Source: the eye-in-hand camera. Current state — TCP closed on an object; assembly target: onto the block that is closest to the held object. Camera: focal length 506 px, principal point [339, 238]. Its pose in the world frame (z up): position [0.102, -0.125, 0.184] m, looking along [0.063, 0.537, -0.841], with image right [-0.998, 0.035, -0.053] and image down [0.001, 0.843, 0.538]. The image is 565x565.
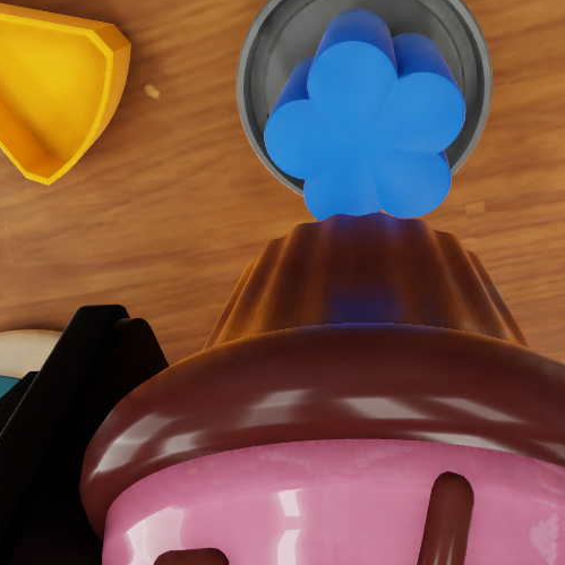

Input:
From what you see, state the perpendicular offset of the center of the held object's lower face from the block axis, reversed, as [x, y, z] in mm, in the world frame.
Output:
[0.1, -6.8, 0.0]
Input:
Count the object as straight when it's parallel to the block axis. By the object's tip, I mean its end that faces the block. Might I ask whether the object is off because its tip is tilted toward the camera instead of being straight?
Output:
Yes
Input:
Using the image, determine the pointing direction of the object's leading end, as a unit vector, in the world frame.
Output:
[0.02, -0.18, -0.98]
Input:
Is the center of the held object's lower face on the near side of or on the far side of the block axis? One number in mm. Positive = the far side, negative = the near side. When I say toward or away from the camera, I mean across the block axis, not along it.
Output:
6.8
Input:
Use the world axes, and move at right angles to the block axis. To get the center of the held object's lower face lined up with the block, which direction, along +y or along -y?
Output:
-y
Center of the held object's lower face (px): [364, 303]
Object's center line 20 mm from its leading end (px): [366, 451]
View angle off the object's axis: 50 degrees
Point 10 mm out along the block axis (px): [365, 169]
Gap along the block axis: 37.5 mm
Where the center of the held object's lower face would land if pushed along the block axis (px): [366, 179]
